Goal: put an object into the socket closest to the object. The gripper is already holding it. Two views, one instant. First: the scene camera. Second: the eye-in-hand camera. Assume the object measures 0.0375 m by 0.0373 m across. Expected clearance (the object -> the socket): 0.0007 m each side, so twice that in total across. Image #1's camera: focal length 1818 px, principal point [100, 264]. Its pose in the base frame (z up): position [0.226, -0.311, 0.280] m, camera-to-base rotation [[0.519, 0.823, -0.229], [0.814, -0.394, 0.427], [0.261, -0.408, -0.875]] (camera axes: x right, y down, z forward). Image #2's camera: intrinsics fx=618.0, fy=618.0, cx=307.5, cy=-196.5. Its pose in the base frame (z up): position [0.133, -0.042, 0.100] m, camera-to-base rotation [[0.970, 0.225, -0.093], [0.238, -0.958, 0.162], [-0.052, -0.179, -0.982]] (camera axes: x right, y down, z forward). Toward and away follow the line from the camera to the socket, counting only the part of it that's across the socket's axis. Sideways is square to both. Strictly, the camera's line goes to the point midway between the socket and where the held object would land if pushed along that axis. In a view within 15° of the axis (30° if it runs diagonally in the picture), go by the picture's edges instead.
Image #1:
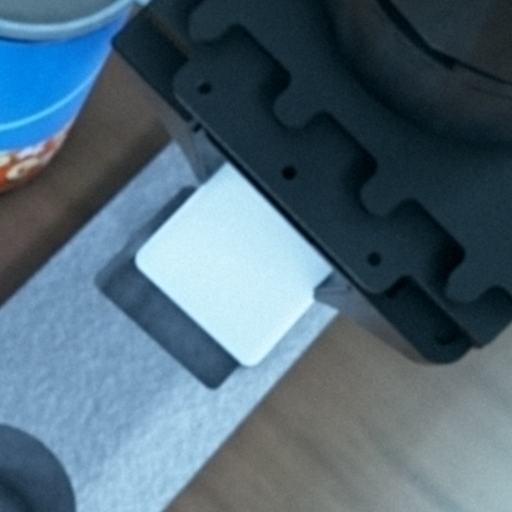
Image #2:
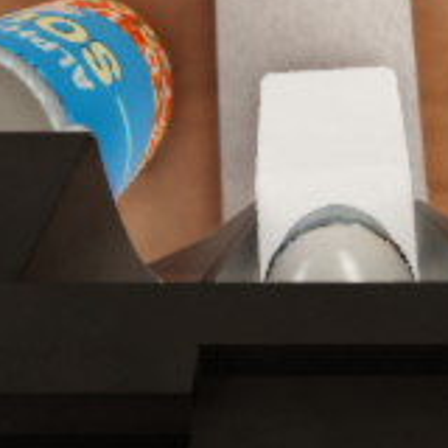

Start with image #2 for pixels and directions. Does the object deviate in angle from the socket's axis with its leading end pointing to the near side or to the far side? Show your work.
If it were straight, the object would be seen about 18° from end-on
It's seen about 22° from end-on
Its back end leans 22 - 18 = 4° to the far side, so its leading end points to the near side
So: near side
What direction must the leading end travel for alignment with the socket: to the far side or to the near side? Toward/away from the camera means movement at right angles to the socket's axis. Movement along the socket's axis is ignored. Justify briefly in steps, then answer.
Image #2: leading end at [332, 137], socket at [323, 169]
Image #1: leading end at [237, 264], socket at [200, 285]
Let g be the gap along the axis, d the offset away from image #2's camera, and s the offset to the right in image #2
s ≈ 2.0 mm
In image #2 it looks -7.7 mm out along the axis: 0.35 g + 0.94 d - 0.01 s = -7.7
In image #1 it looks 9.2 mm out along the axis: 0.5 g - 0.84 d - 0.18 s = 9.2
Solving: g = 3.3 mm, d = -9.4 mm
So: far side
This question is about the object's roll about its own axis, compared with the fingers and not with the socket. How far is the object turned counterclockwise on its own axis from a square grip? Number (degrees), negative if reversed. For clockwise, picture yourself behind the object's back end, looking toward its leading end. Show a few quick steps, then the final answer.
Across its leading end, its midline runs from [265, 141] to [398, 133]
Square in the fingers, that would run from [265, 137] to [399, 137]
So it's rolled about 3° counterclockwise
So: 3
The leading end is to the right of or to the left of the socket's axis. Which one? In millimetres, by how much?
right, 2.0 mm
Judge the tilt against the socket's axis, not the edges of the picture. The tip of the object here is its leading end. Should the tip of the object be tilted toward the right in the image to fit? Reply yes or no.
yes
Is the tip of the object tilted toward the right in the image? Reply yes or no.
no
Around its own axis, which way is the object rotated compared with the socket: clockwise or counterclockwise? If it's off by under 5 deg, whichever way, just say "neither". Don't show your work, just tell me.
neither
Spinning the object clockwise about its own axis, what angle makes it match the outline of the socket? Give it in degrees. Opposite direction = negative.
0
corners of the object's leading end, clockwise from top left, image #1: [227, 162], [342, 267], [248, 371], [130, 262]
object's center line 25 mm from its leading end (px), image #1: [271, 226]
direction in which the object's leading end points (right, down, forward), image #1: [-0.23, 0.34, 0.91]
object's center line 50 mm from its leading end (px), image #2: [337, 246]
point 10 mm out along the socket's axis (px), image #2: [322, 184]
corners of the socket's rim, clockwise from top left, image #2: [251, 99], [386, 92], [398, 242], [258, 248]
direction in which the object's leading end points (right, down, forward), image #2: [0.02, 0.11, 0.99]
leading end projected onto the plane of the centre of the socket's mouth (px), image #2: [332, 133]
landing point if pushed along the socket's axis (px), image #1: [233, 270]
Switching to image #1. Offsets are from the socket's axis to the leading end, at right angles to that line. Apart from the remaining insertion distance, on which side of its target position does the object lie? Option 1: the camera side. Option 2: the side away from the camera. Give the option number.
2
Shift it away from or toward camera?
Toward
